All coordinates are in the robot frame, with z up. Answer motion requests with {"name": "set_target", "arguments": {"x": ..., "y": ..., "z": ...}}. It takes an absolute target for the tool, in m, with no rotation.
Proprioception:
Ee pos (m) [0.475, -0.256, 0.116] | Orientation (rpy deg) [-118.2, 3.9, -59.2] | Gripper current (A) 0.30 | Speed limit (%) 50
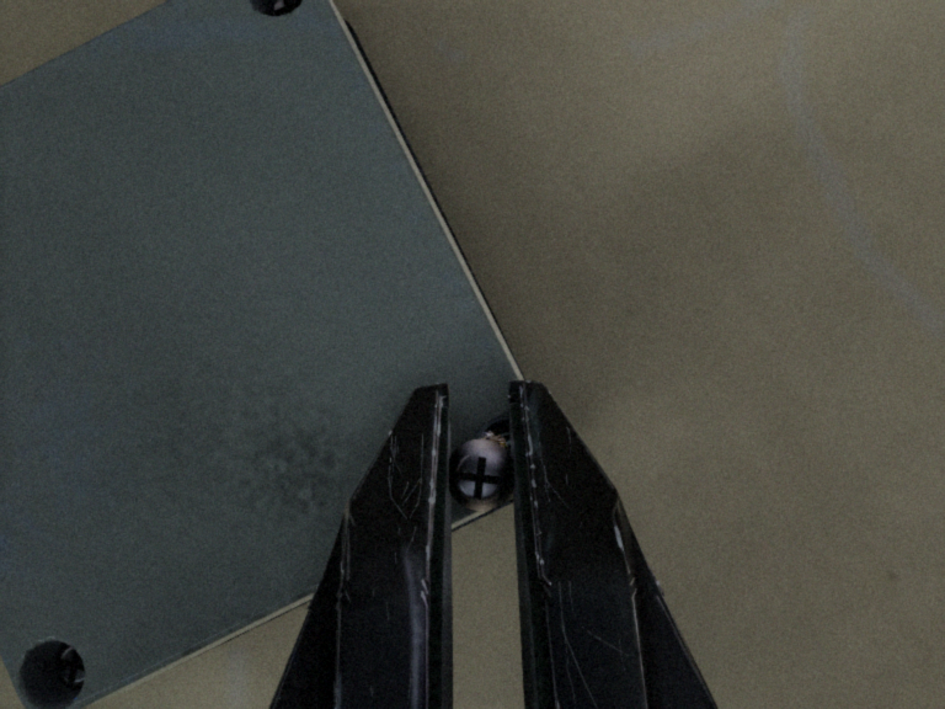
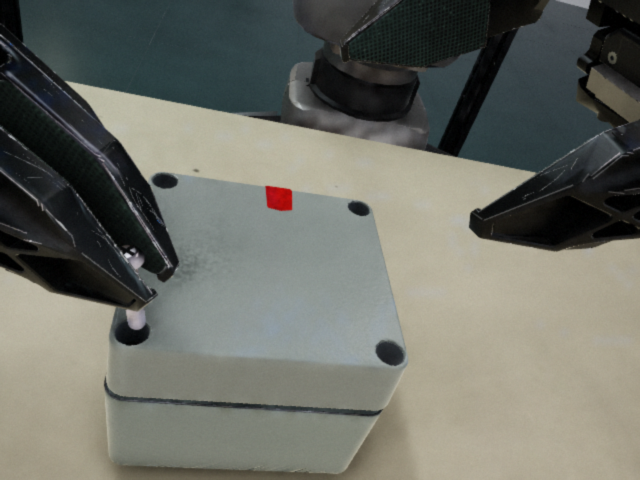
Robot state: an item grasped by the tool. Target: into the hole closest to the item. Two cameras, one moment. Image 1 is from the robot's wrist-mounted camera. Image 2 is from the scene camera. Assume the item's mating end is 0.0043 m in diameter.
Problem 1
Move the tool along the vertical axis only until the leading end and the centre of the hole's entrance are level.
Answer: {"name": "set_target", "arguments": {"x": 0.475, "y": -0.256, "z": 0.115}}
